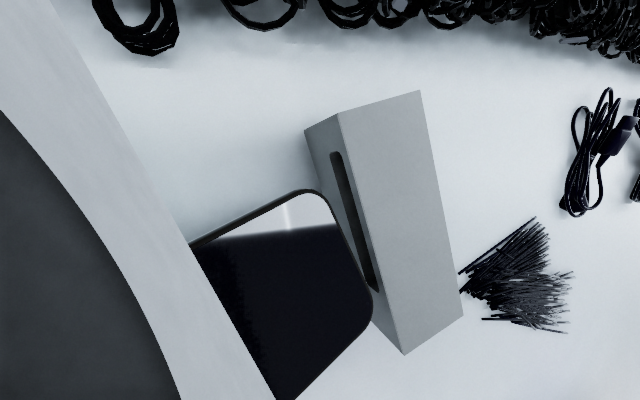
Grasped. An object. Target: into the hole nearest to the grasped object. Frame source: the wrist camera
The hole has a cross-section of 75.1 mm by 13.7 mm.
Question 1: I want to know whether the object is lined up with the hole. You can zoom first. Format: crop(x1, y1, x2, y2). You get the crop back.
crop(160, 70, 480, 390)
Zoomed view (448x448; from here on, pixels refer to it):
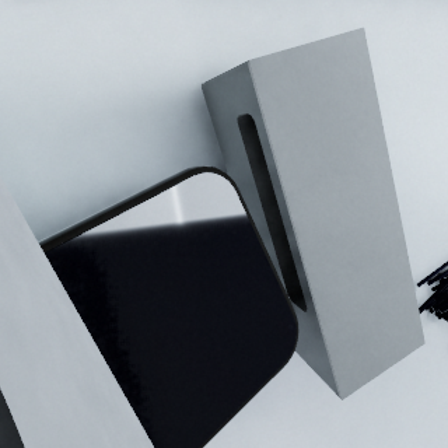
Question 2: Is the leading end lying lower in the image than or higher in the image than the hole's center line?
Lower
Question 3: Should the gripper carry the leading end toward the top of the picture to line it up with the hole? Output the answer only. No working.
Yes
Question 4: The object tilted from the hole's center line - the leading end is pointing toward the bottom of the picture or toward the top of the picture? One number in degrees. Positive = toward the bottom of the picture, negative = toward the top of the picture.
-8.6
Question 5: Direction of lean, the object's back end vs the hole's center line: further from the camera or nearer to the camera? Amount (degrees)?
Nearer, 9.9°
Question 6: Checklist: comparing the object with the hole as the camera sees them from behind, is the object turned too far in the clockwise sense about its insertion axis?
No
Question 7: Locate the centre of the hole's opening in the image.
[273, 217]
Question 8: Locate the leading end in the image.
[261, 249]
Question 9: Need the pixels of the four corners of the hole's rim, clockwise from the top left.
[235, 115], [252, 112], [309, 315], [289, 299]
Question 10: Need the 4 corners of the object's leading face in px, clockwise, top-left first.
[219, 174], [233, 171], [303, 325], [286, 318]
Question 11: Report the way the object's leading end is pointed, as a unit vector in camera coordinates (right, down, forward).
[0.77, -0.43, 0.47]
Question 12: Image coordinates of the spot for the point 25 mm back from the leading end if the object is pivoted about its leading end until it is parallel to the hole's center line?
[194, 282]
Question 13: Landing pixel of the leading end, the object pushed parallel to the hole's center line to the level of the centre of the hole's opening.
[284, 238]
